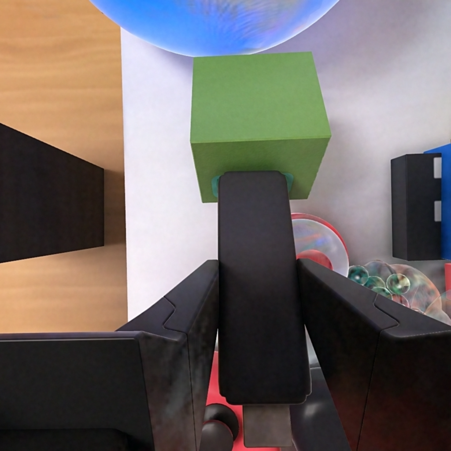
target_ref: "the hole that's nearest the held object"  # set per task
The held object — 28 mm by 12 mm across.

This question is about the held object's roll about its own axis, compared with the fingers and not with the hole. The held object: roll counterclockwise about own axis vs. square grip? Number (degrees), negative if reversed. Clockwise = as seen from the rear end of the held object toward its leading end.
-0.1
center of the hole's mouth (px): x=251, y=186
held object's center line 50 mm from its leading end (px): x=258, y=294
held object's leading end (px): x=251, y=176

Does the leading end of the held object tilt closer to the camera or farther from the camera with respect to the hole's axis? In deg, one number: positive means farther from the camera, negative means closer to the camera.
-1.1

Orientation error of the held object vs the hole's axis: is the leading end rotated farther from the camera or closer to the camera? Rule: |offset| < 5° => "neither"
neither
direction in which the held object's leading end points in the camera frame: [-0.01, -0.90, 0.44]

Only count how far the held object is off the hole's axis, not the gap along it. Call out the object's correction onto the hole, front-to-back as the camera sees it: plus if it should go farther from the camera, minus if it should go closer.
+9.7 mm
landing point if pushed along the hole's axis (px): x=251, y=173
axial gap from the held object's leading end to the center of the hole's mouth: 1.6 mm

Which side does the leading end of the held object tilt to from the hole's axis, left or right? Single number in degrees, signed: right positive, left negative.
0.7

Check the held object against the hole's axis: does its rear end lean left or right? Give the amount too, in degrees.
left, 0.7°
